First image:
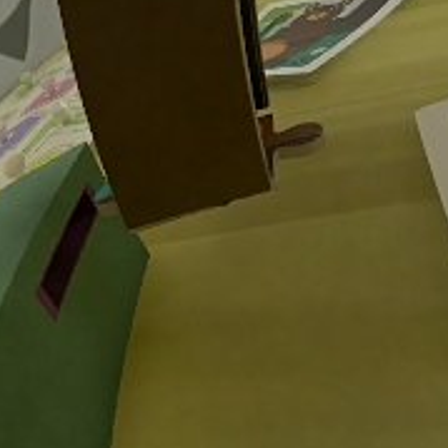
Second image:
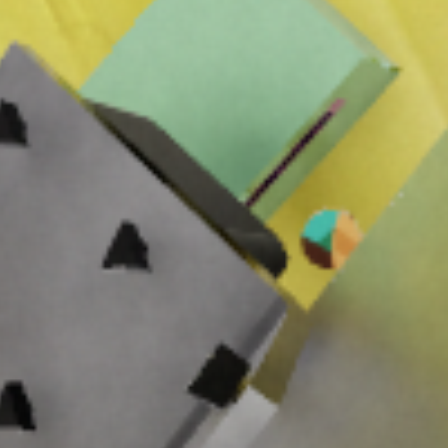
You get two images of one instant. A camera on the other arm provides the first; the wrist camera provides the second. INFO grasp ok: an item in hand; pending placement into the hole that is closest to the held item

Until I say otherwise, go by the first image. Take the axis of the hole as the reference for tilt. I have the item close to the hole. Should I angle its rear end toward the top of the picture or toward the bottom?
Top

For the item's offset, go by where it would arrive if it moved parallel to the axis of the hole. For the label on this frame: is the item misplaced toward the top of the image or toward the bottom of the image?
Top

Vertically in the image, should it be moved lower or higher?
Lower

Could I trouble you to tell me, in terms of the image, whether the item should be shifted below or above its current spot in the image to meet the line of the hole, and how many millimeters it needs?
Below, 5.0 mm

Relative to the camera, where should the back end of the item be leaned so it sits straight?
Toward the camera
